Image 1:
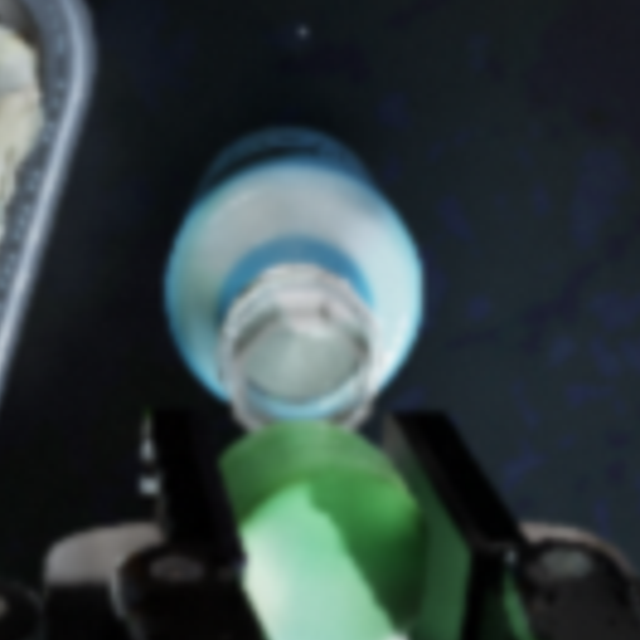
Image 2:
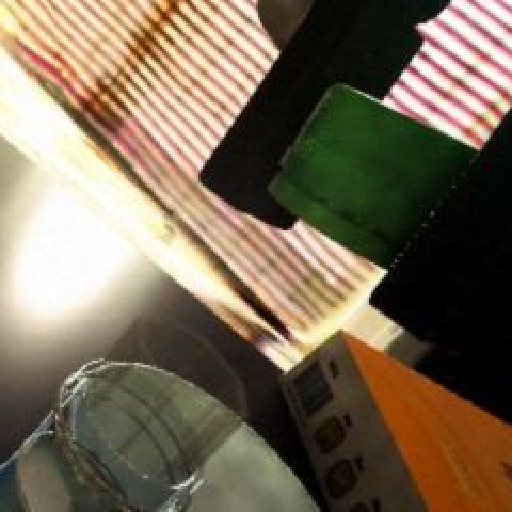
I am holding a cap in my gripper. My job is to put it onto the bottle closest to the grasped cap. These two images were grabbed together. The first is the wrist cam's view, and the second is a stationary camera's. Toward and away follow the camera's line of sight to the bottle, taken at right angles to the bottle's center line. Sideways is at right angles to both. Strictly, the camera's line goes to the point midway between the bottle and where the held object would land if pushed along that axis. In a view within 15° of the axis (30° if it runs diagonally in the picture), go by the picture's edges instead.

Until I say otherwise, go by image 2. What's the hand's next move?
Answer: Swing the cap's rear end 8° right and 4° toward the camera, pivoting on its leading end. Move the cap 3.8 mm left and 7.6 mm toward the camera. Then push it straight on.
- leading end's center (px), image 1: (297, 516)
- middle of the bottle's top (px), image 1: (302, 387)
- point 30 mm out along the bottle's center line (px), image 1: (307, 453)
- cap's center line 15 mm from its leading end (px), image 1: (320, 565)
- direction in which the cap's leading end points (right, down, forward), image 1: [-0.03, -0.27, 0.96]
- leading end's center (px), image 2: (348, 234)
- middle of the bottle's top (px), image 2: (192, 364)
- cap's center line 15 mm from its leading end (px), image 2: (406, 145)
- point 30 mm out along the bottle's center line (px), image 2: (321, 219)
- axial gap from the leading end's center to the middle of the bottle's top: 29.0 mm
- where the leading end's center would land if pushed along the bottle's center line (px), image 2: (225, 367)
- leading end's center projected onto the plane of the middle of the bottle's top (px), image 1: (294, 445)
